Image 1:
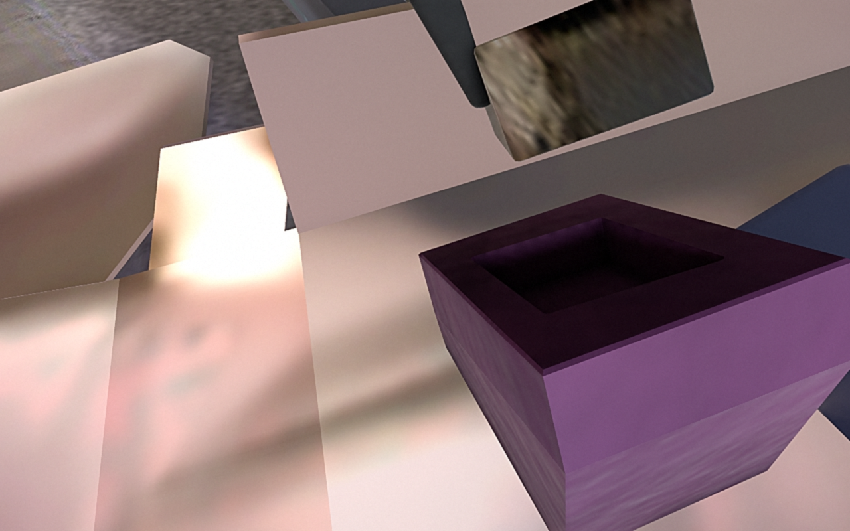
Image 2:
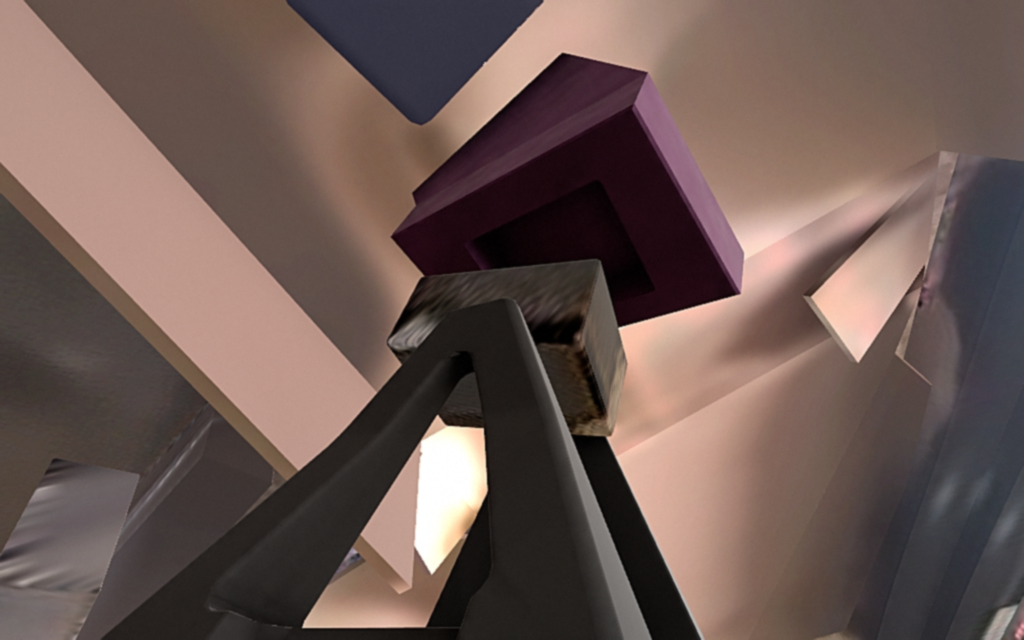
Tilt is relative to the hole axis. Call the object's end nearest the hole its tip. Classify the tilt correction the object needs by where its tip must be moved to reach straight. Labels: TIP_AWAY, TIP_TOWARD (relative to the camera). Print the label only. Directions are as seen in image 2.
TIP_AWAY

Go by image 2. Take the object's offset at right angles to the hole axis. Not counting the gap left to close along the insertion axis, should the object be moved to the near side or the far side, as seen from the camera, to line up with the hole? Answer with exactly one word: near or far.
far

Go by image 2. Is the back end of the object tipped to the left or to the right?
right

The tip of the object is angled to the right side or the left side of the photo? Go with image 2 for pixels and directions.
It is angled to the left side.

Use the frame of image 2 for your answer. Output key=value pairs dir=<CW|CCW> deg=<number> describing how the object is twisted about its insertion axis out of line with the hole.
dir=CW deg=15.5
